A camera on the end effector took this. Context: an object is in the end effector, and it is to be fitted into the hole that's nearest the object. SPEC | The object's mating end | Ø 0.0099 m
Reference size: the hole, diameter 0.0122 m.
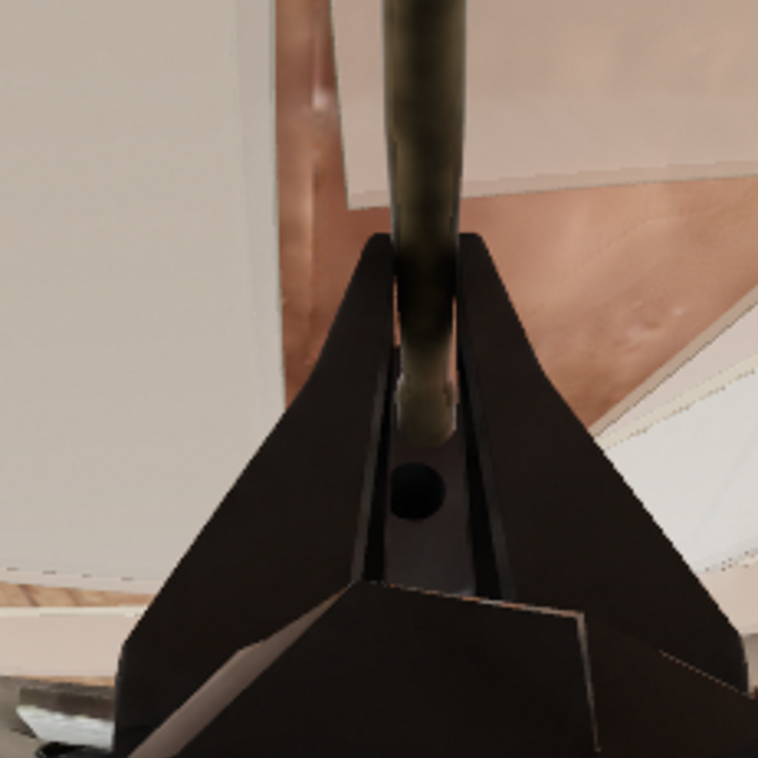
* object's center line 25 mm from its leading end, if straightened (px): (428, 340)
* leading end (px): (426, 425)
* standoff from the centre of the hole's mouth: 20.0 mm
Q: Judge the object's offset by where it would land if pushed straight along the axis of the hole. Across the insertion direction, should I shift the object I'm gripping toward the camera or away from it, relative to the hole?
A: I should shift it toward the camera.
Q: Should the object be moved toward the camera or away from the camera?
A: toward the camera
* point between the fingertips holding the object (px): (425, 258)
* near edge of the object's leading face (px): (426, 449)
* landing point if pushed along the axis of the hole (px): (425, 479)
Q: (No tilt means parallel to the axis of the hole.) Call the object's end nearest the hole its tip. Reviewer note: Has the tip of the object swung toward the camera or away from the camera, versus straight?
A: The tip has swung 4° toward the camera.
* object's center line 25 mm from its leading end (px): (425, 332)
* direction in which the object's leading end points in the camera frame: [-0.01, 0.62, 0.78]
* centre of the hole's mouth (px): (413, 491)
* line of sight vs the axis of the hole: 27°
